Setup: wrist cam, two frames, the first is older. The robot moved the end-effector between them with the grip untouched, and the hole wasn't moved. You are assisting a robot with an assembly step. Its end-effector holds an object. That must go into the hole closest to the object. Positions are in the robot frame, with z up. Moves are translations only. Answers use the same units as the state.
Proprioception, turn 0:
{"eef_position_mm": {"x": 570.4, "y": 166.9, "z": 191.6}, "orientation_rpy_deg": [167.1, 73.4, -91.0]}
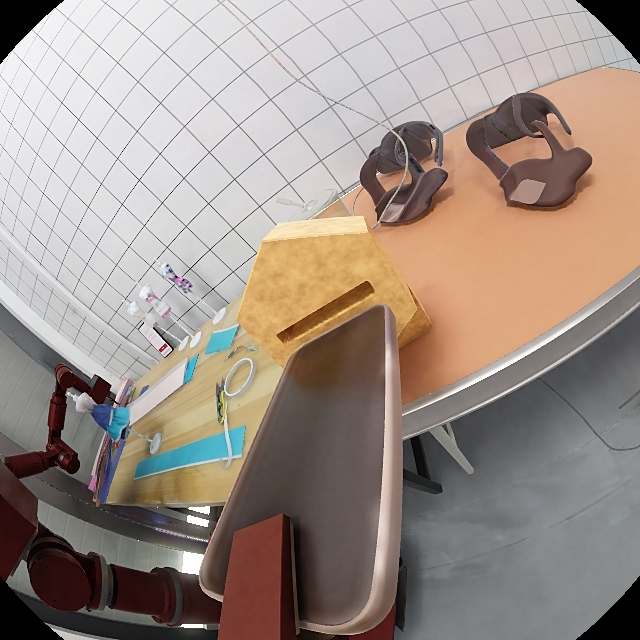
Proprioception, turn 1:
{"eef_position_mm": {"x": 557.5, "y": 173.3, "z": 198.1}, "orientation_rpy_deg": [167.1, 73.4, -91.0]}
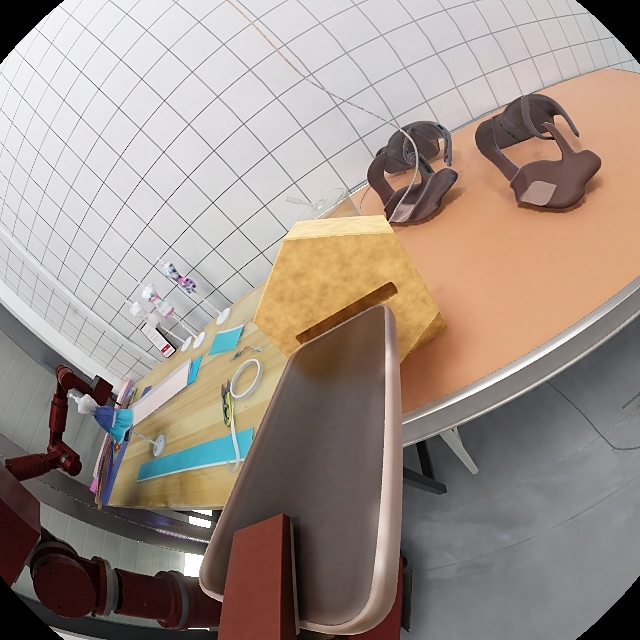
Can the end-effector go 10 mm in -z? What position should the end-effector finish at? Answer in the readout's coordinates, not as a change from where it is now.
{"x": 557.5, "y": 173.3, "z": 188.1}
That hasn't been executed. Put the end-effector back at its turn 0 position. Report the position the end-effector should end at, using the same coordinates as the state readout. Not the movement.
{"x": 570.4, "y": 166.9, "z": 191.6}
